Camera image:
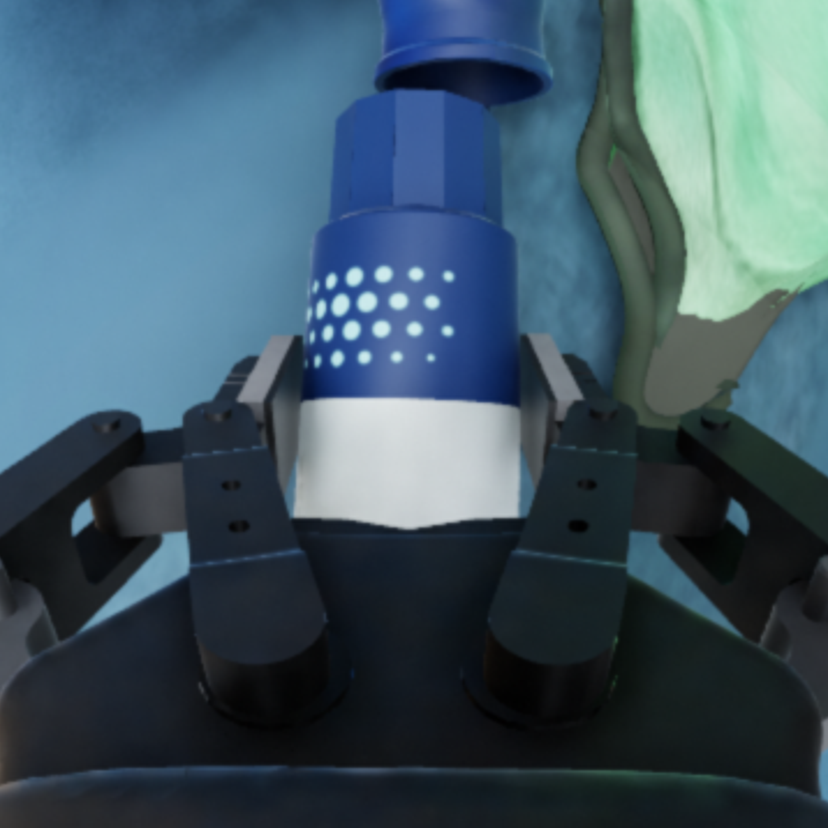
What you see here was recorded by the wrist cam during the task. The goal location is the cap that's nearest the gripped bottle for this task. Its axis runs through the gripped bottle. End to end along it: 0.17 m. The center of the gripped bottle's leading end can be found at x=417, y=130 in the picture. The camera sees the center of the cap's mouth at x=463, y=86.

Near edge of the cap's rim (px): x=466, y=60
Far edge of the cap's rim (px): x=461, y=106
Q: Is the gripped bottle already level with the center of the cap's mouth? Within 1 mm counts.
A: No
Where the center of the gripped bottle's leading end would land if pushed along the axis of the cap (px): x=417, y=79
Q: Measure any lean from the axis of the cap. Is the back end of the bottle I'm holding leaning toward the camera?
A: Yes.
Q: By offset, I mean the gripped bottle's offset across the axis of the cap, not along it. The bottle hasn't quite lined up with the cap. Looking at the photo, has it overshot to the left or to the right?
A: It has overshot to the left.
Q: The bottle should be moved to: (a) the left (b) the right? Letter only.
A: b
